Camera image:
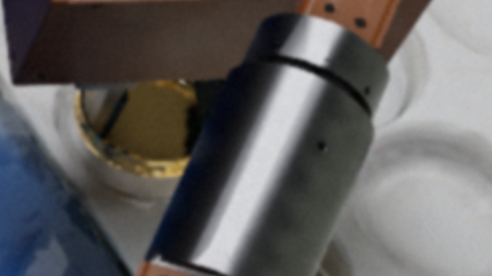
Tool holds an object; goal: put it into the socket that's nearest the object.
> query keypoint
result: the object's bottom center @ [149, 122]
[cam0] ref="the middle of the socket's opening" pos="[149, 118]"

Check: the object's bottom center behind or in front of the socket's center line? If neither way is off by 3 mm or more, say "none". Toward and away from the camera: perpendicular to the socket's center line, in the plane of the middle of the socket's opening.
in front

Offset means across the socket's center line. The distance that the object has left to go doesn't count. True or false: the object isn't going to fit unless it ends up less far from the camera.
False

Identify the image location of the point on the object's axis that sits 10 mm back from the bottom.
[153, 106]

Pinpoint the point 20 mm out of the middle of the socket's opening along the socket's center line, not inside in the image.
[158, 90]

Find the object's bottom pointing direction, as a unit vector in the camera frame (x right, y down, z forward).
[-0.18, 0.66, 0.73]

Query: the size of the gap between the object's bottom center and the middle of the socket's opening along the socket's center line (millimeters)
10.6 mm

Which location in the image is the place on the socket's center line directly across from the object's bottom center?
[153, 103]

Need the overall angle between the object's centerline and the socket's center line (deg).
5 degrees
